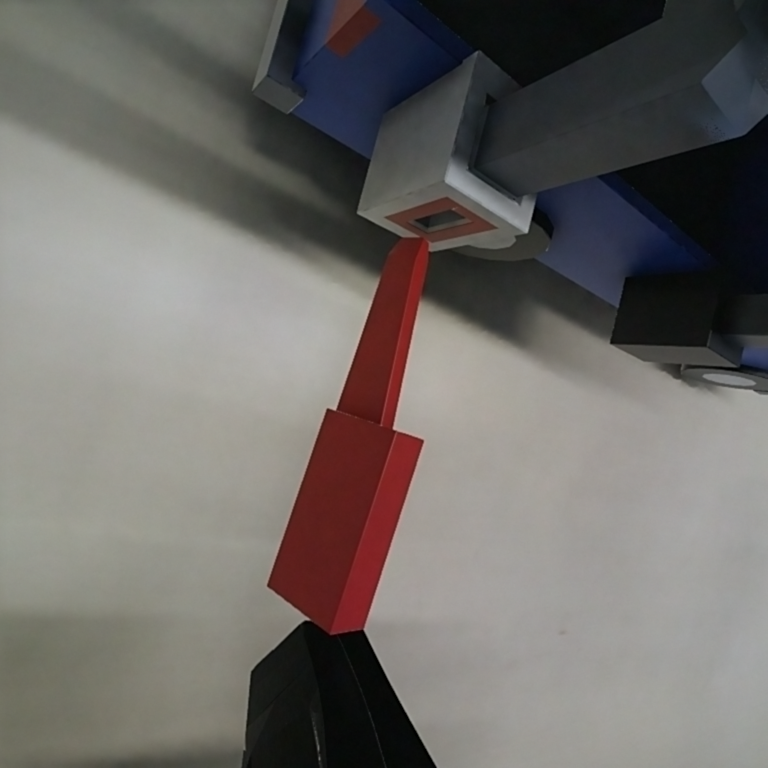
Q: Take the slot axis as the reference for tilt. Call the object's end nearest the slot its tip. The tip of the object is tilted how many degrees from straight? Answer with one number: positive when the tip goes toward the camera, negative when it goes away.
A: -2°
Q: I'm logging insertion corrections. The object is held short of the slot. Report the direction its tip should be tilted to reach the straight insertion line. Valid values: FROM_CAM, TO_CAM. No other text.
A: TO_CAM
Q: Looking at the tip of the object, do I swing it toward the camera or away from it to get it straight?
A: Toward
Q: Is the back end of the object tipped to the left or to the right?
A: left
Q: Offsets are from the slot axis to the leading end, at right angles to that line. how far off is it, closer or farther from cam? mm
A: closer, 2.7 mm
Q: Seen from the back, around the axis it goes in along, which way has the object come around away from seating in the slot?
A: Clockwise
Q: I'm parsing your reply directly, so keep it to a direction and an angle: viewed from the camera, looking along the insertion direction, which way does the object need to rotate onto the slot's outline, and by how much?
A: counterclockwise 16°
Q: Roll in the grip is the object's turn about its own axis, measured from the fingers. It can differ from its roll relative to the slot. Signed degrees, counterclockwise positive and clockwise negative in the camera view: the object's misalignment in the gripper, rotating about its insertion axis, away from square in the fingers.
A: -16°
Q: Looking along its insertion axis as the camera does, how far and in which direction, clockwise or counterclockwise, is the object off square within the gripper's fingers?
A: It's 16° clockwise off square in the fingers.
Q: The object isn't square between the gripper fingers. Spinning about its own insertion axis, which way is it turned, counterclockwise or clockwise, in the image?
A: clockwise
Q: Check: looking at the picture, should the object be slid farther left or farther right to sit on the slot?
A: Farther right
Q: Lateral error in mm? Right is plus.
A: -3.7 mm
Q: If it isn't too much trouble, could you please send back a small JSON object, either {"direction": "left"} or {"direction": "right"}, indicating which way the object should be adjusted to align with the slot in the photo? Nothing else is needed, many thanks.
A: {"direction": "right"}
